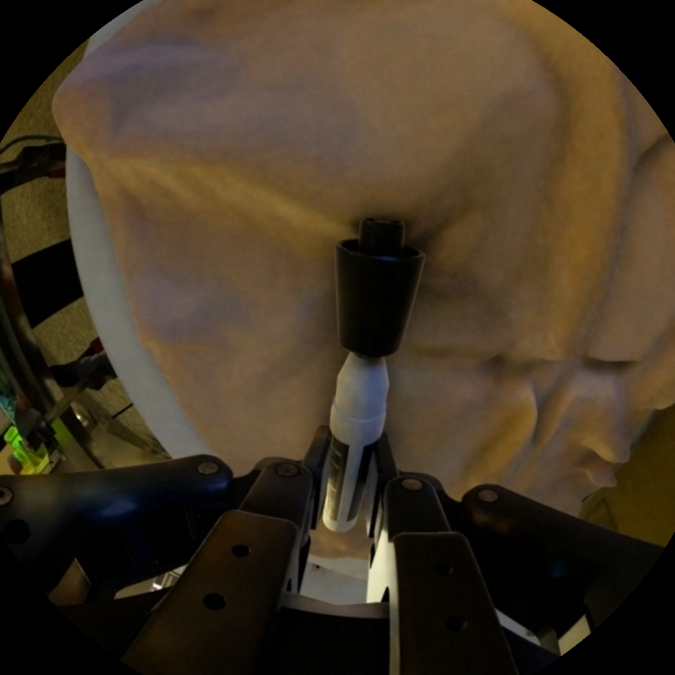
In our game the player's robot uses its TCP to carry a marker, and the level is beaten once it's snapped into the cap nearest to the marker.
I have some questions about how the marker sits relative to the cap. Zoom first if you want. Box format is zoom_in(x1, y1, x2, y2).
zoom_in(270, 270, 480, 480)
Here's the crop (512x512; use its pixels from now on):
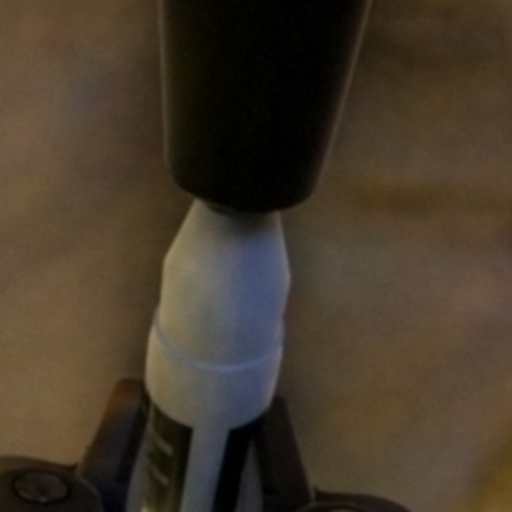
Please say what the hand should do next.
It's lined up and straight, so push it straight in.
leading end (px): (238, 196)
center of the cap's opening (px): (243, 169)
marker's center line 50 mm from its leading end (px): (194, 468)
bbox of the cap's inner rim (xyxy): [171, 134, 314, 210]
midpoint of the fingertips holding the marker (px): (197, 446)
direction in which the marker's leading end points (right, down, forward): [0.06, -0.86, -0.50]
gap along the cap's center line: 3.5 mm
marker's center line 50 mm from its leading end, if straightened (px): (198, 464)
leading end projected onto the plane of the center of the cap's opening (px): (241, 168)
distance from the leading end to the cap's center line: 0.2 mm
